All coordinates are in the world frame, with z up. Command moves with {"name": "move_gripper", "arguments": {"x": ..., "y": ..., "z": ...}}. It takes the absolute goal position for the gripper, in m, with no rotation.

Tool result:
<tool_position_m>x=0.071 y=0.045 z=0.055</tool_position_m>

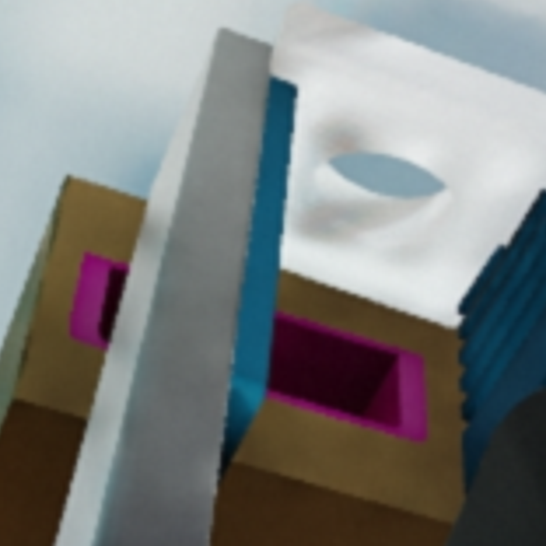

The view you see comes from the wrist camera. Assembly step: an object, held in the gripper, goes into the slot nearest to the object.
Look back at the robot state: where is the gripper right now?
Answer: x=0.071 y=0.045 z=0.055
